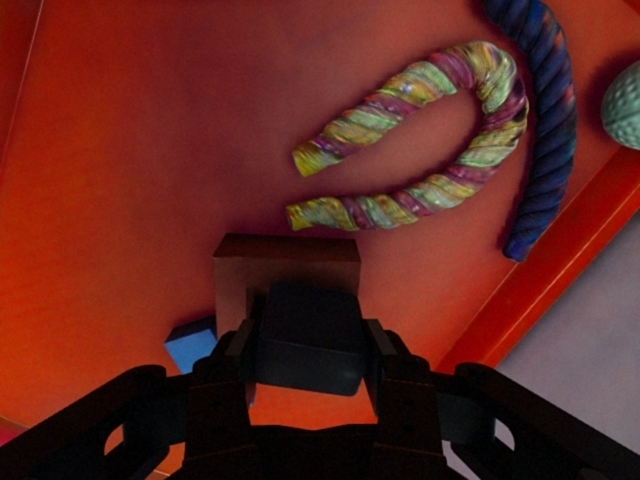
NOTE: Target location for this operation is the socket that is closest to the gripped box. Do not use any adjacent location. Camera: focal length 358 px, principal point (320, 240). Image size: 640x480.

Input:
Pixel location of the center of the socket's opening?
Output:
(289, 309)

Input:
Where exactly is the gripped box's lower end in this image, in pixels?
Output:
(310, 306)

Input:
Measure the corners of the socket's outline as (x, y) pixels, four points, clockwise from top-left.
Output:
(245, 286), (334, 290), (331, 331), (246, 328)

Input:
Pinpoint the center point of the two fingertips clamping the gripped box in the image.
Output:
(311, 346)

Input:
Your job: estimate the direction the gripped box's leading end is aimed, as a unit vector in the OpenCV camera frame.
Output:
[-0.03, -0.39, 0.92]

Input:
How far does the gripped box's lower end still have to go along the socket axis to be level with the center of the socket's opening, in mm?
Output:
2.5 mm

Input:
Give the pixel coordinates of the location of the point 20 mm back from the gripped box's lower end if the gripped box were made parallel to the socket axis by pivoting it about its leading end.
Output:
(309, 331)

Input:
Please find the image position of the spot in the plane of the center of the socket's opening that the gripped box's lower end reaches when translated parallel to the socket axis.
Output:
(310, 303)

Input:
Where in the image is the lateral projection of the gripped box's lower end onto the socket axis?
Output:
(289, 312)

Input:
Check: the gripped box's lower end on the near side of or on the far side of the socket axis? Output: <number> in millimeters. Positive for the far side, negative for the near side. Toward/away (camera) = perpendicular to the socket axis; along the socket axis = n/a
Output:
-4.5

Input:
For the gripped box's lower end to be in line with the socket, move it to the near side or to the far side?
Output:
Far side

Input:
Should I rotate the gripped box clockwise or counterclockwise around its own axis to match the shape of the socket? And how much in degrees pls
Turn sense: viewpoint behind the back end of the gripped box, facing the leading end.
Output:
Counterclockwise, 8°

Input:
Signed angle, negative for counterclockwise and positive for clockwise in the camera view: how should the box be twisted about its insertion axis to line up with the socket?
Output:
-8°

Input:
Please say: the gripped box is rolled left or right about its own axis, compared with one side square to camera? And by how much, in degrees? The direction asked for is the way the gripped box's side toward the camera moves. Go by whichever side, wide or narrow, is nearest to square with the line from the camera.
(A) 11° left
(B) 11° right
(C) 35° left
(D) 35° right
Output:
B

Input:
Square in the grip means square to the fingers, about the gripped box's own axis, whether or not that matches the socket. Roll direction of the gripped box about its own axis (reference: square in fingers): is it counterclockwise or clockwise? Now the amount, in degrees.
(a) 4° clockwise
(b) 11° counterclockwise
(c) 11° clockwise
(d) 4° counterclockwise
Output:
c

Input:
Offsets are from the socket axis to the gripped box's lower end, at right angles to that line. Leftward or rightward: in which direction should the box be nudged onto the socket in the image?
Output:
Leftward

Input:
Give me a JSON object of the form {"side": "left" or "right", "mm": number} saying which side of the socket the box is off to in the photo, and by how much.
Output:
{"side": "right", "mm": 10.0}

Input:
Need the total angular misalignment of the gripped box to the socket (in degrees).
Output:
1°
